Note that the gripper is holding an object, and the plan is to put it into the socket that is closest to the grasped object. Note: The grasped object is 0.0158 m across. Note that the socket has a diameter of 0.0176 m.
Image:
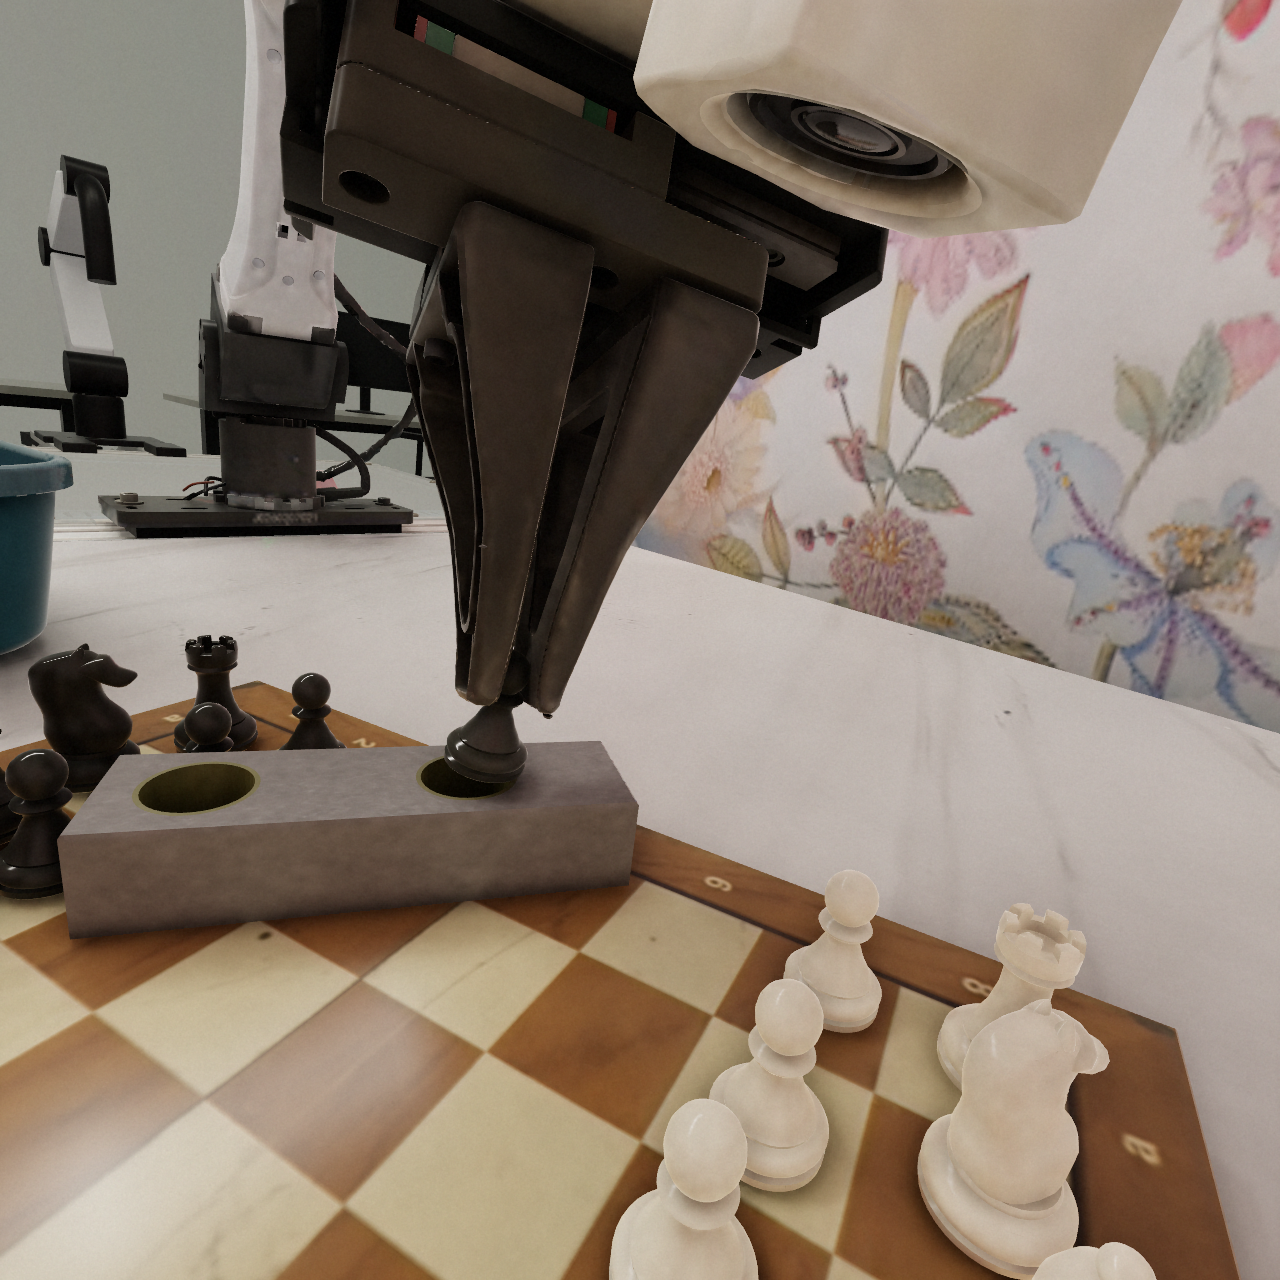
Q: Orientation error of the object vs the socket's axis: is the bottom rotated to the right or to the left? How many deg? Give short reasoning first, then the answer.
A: Bottom at (483, 762)
20 mm back along its center line: (508, 670)
If it were straight, that would be at (489, 666)
The difference has a component of 19.5 px to the right
At about 5.39 px/mm, that's 19.5 / 5.39 = 3.6 mm
Its back end leans asin(3.6 / 20) = 10° that way, so its bottom points to the left
Answer: 10 degrees left
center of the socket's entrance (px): (467, 775)
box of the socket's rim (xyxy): [420, 755, 512, 797]
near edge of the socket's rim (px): (465, 797)
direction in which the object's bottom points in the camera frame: [-0.29, 0.92, 0.27]
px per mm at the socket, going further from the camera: 2.4
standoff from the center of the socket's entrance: 3.0 mm
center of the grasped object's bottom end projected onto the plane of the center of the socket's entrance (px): (482, 776)
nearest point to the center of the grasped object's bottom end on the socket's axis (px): (468, 761)
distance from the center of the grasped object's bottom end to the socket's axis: 3.0 mm
